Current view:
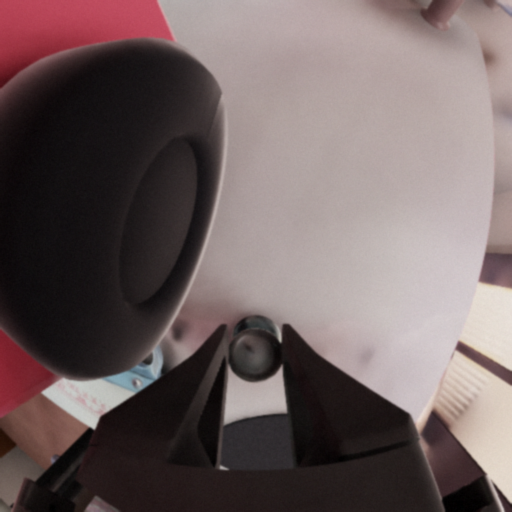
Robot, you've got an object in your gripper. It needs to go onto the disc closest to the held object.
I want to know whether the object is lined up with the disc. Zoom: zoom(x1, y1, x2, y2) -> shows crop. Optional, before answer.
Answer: zoom(190, 250, 340, 400)
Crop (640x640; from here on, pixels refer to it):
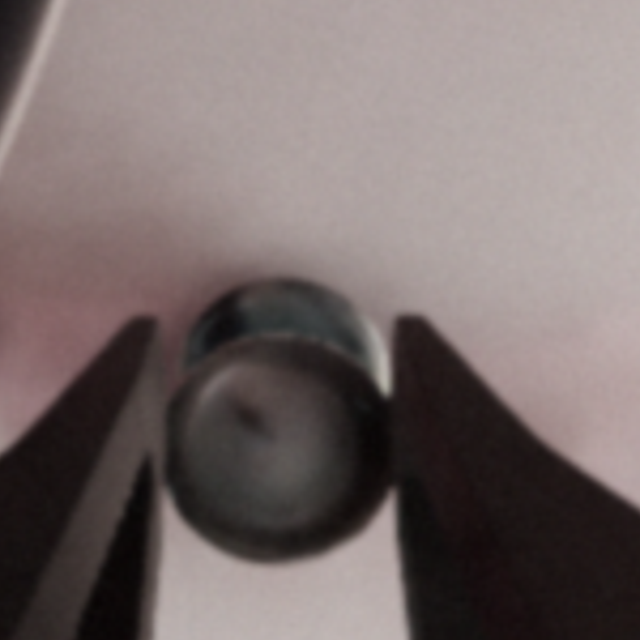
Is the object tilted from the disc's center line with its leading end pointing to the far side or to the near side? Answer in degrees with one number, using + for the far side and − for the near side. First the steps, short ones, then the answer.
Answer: Leading end at [278, 450]
10 mm back along its center line: [277, 430]
If it were straight, that would be at [272, 490]
The difference has a component of 51.9 px to the near side
At about 8.37 px/mm, that's 51.9 / 8.37 = 6.2 mm
Its rear end leans asin(6.2 / 10) = 38° that way, so its leading end points to the far side
=> 38
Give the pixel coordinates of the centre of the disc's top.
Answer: [282, 384]
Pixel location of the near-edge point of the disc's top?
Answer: [298, 285]
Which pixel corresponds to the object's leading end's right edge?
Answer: [396, 466]
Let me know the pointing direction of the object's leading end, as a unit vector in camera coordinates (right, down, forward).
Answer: [0.01, 0.58, 0.82]
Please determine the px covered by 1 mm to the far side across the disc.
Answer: 6.5
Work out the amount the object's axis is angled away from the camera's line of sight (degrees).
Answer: 13°
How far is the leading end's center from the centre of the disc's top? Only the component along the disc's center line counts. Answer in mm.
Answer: 28.8 mm
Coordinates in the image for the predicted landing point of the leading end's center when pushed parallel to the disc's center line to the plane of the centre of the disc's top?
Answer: [292, 361]
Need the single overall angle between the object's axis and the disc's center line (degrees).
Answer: 38°
